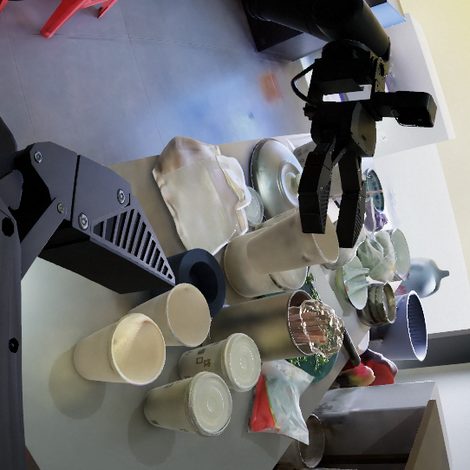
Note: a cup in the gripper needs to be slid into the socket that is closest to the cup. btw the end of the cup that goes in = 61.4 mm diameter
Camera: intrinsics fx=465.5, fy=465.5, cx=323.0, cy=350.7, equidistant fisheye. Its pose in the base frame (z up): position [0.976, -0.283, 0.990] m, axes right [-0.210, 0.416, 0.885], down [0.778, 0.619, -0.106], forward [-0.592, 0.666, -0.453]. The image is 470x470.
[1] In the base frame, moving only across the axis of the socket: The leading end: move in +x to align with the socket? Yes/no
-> yes

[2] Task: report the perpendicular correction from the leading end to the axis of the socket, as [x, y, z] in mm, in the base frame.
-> [13.7, 10.6, 0.0]

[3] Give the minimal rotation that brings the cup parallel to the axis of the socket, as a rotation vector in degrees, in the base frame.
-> [-3, 5, 0]

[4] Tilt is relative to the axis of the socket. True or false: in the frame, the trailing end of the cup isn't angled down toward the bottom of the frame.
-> True

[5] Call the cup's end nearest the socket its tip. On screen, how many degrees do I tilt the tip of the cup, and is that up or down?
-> 6°, up

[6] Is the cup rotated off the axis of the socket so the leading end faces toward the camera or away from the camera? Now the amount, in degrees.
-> toward, 3°

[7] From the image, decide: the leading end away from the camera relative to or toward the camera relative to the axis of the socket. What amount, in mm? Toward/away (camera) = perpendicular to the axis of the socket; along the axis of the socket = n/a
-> Can't tell exactly from this view: somewhere between 1.0 mm away and 11.0 mm away. I'd look again from closer, or from another side.

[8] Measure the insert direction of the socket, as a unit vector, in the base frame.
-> [0.00, 0.00, -1.00]

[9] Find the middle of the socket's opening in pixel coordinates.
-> (203, 282)

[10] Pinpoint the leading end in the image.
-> (258, 256)

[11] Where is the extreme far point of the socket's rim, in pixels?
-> (217, 279)

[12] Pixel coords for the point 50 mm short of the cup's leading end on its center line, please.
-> (290, 244)

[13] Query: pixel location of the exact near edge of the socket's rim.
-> (189, 287)

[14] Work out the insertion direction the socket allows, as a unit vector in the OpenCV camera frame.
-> [-0.88, 0.11, 0.45]

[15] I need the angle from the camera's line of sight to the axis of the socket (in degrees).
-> 50°

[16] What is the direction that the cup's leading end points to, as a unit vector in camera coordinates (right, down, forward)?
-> [-0.88, 0.21, 0.43]

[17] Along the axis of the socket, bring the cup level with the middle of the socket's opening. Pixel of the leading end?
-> (203, 271)
